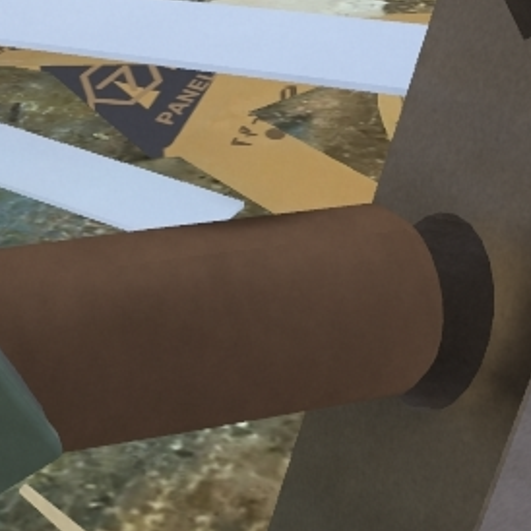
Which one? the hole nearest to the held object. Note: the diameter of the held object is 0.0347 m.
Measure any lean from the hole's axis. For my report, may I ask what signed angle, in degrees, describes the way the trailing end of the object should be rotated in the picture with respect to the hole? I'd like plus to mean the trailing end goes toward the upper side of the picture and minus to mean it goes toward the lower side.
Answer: +14°
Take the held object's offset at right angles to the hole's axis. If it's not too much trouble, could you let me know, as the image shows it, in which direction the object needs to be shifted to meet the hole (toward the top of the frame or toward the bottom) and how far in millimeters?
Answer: Toward the bottom of the frame, 2.0 mm
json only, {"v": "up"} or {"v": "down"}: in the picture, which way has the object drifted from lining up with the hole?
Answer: {"v": "up"}
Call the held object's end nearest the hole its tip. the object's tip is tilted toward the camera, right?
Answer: yes
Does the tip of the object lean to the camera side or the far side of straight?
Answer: It leans to the camera side, by 3°.
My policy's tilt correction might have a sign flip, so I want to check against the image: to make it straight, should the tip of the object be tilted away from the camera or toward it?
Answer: The tip should be tilted away from the camera.
